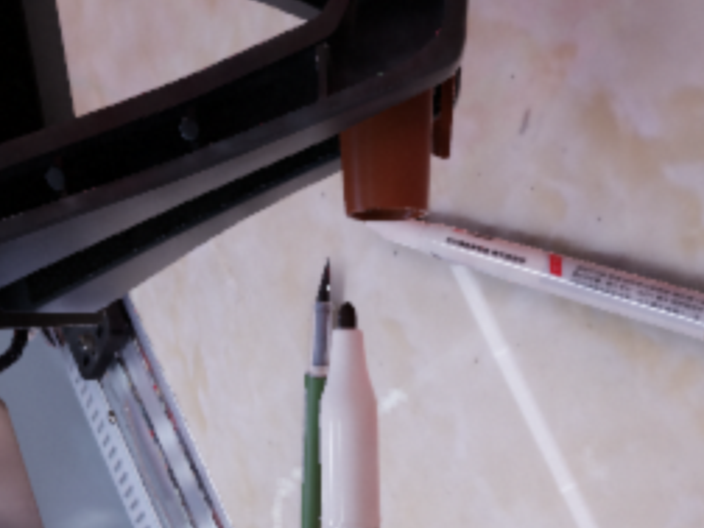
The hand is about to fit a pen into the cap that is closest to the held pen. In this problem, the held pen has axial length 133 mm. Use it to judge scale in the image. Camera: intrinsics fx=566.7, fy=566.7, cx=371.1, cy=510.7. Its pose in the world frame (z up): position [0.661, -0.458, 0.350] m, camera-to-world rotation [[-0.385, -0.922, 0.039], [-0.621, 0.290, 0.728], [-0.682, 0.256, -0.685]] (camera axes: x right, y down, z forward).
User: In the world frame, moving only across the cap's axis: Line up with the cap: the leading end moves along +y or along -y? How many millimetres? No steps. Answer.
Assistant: -y, 2.3 mm
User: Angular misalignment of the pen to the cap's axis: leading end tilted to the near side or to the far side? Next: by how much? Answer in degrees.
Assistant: far side, 2°
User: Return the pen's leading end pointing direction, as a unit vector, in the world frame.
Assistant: [0.87, -0.49, -0.03]
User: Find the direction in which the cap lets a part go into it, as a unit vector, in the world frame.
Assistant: [0.87, -0.50, 0.00]
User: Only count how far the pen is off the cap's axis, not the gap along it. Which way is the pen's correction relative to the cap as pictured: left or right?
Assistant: Right
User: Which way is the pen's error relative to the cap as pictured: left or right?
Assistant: Left
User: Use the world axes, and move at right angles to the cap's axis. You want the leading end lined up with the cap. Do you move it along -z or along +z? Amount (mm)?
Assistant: -z, 5.1 mm
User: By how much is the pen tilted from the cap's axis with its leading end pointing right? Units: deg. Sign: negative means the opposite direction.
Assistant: 1
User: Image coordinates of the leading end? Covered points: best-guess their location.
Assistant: [347, 301]
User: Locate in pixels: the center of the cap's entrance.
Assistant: [386, 215]
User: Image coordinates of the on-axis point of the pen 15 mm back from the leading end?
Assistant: [349, 416]
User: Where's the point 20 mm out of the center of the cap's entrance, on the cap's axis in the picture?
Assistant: [388, 374]
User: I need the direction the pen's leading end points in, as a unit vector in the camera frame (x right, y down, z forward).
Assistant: [-0.01, -0.95, -0.30]
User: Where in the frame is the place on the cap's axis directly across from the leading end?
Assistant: [387, 301]
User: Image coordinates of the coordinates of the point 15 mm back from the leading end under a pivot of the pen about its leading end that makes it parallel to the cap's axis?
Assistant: [351, 416]
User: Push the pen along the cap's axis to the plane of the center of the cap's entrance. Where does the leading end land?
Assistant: [344, 214]
